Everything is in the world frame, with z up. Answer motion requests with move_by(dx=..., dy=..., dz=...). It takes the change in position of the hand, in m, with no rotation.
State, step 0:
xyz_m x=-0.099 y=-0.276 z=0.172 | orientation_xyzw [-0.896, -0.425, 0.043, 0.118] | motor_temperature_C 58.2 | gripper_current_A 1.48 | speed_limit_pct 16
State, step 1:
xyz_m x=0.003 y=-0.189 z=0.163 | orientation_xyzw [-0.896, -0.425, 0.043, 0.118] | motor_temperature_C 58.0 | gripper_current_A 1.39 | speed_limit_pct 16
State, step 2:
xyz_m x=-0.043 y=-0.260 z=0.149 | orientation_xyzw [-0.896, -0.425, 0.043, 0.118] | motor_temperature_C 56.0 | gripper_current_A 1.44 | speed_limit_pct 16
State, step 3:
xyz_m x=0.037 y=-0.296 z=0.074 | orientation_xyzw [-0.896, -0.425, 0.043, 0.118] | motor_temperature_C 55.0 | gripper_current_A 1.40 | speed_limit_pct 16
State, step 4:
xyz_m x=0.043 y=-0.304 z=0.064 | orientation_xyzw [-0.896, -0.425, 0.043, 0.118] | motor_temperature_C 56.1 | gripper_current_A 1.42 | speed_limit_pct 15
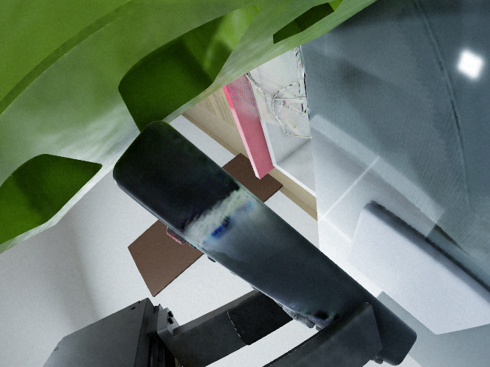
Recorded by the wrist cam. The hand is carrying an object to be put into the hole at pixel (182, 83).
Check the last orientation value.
[-0.896, -0.425, 0.043, 0.118]
